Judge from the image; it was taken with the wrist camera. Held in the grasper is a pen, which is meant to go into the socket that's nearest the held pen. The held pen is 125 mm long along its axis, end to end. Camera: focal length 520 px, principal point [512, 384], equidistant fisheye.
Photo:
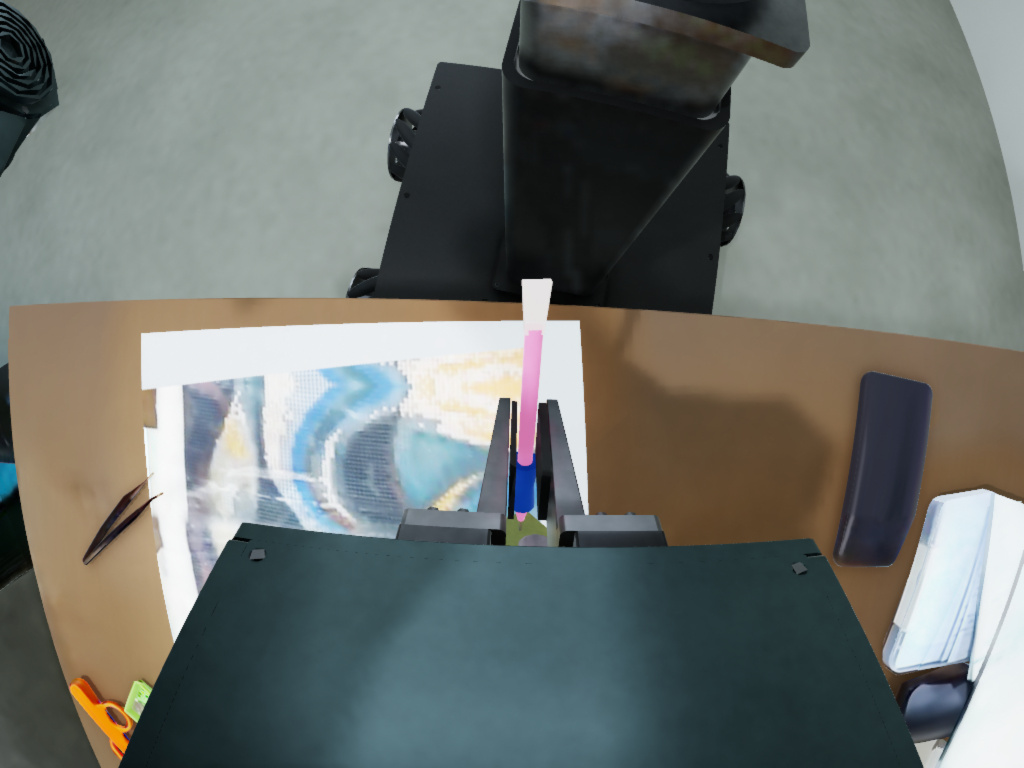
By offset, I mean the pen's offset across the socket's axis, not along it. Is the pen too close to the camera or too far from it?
Too close

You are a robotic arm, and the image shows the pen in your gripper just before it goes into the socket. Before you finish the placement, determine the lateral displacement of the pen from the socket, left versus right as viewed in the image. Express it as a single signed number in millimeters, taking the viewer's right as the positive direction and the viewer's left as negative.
-9 mm

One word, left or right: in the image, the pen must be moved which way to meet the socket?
right

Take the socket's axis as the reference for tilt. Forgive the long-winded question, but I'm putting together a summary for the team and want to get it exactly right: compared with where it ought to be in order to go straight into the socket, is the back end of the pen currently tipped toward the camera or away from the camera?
Toward

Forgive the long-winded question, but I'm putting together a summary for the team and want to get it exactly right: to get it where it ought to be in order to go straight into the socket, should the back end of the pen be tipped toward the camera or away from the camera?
Away

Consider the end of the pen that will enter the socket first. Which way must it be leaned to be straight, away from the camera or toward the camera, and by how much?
Toward the camera, 13°
